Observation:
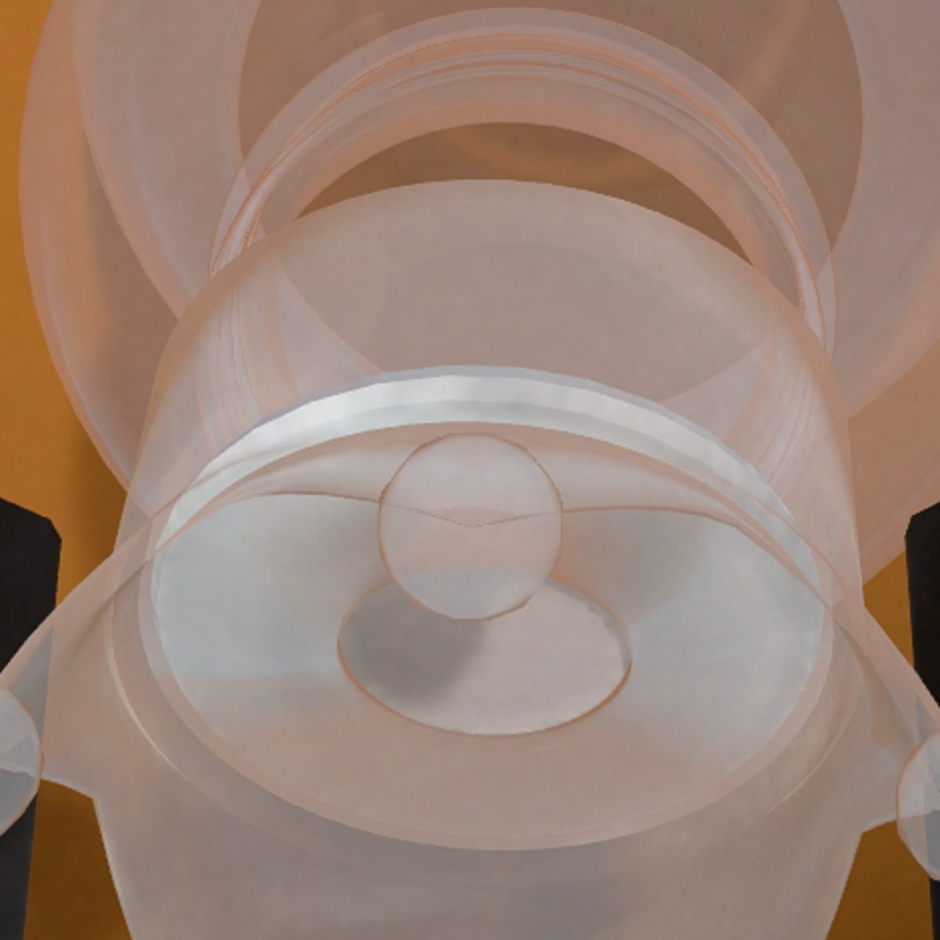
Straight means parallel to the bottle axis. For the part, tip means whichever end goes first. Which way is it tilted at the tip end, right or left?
left
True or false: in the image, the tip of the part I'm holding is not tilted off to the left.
False
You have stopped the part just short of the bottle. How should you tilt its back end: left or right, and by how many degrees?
Left, 3°
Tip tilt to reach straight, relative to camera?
22° away from the camera.
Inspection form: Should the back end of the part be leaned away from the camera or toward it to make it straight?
The back end should be leaned 22° toward the camera.
